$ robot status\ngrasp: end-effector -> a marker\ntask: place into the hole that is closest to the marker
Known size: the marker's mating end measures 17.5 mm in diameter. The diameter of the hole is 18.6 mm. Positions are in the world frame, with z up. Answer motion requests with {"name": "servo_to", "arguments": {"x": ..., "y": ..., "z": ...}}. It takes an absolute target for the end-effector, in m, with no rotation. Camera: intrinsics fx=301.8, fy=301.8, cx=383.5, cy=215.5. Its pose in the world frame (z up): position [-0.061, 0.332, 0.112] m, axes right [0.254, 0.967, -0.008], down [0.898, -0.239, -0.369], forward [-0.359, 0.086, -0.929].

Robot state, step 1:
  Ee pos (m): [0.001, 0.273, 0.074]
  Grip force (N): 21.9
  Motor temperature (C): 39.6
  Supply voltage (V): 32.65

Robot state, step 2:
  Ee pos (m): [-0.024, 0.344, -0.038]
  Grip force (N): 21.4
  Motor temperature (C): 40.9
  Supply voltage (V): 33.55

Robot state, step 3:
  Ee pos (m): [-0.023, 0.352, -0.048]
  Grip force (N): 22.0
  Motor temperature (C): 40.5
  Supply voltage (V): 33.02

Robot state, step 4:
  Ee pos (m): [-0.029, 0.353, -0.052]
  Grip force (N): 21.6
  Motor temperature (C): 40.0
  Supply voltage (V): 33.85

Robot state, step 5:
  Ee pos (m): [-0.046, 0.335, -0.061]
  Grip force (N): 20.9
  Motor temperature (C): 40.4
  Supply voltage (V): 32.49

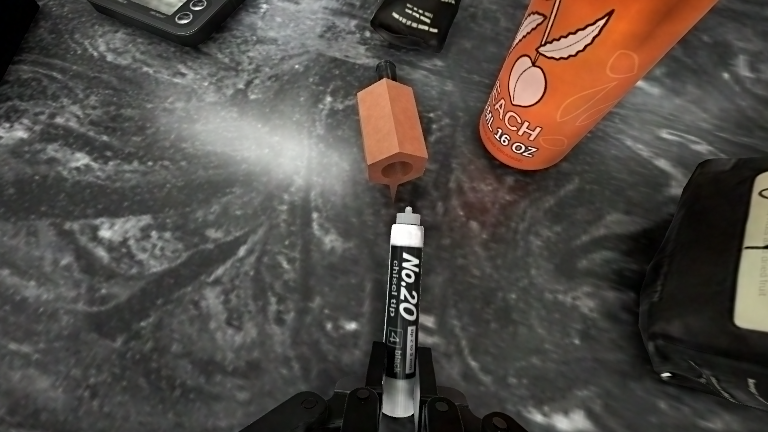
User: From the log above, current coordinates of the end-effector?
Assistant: [-0.046, 0.335, -0.061]
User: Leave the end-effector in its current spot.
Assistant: {"name": "servo_to", "arguments": {"x": -0.046, "y": 0.335, "z": -0.061}}
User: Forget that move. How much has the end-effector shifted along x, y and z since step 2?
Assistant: [-0.022, -0.009, -0.023]
